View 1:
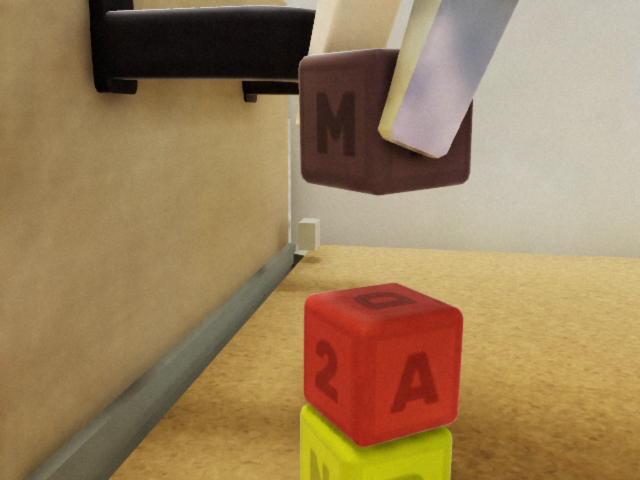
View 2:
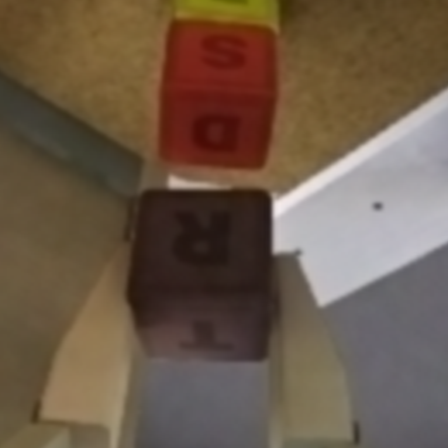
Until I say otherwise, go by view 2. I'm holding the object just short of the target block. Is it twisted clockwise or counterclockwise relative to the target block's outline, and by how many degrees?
Counterclockwise, 7 degrees.
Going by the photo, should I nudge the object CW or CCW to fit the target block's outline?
Nudge it 7° CW.
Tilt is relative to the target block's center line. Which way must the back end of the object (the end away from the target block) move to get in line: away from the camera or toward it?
Toward it
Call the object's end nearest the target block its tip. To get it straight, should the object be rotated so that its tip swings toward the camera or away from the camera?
Away from the camera
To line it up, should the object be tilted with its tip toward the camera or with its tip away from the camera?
Tilt it 2° with its tip away from the camera.
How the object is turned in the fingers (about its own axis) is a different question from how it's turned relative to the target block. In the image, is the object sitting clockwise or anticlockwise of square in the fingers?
anticlockwise
